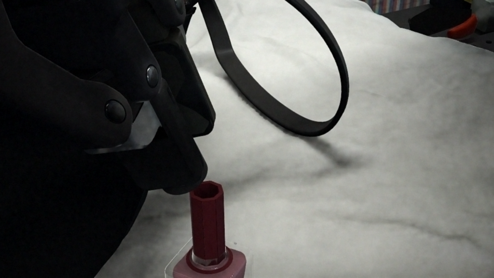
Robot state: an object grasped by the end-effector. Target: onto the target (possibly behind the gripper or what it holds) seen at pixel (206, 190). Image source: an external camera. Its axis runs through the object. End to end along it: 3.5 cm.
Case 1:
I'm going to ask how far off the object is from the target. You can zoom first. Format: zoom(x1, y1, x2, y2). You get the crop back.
zoom(120, 140, 250, 270)
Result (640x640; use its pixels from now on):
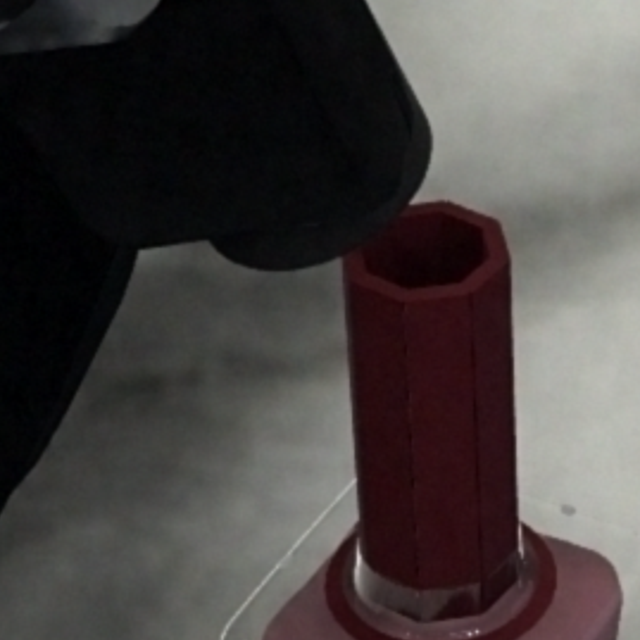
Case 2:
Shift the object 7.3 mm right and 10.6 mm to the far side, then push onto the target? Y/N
No. Swing the object's upper end 18.3° right and 11.3° to the far side, pivoting on its bottom. Then make that move, and slide it straight on.
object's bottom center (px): (316, 175)
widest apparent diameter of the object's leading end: 252 px
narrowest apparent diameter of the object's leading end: 167 px
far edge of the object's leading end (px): (305, 91)
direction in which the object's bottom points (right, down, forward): [0.30, 0.68, 0.67]
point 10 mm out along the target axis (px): (419, 136)
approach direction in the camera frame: [0.00, 0.86, 0.52]
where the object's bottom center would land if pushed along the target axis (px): (328, 345)
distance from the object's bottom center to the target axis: 12.9 mm
